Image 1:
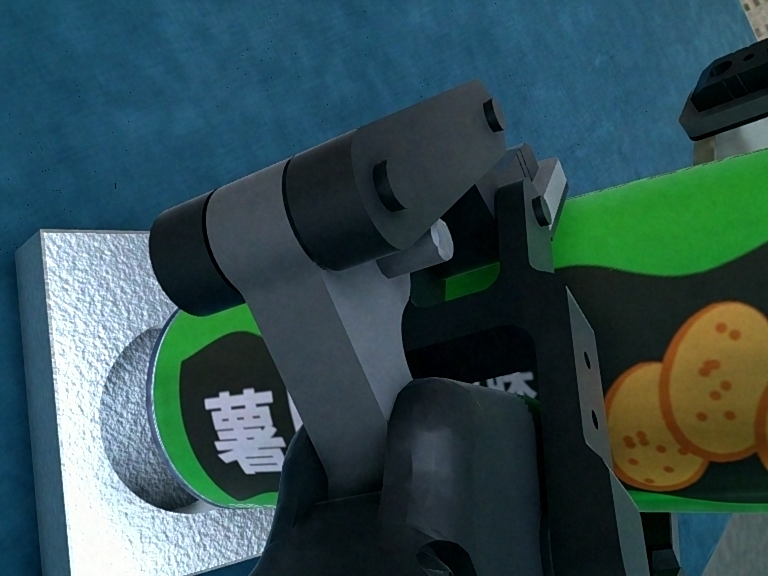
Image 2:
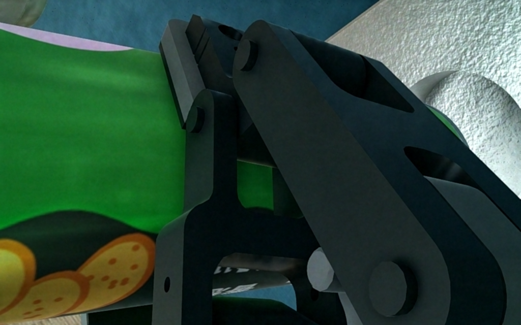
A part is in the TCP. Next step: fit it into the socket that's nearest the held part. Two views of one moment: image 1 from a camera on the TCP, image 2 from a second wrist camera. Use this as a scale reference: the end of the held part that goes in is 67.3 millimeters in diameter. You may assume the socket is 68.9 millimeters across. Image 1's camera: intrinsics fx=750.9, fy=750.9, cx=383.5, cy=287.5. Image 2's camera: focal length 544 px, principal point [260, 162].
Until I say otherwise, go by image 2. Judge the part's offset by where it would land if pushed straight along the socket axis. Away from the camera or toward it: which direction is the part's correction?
Toward the camera.

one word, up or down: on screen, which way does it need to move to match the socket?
up

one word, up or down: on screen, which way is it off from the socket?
down

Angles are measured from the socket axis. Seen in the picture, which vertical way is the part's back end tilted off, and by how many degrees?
Up, 13°

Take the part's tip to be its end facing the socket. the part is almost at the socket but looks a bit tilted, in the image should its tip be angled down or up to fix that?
its tip should be angled up.
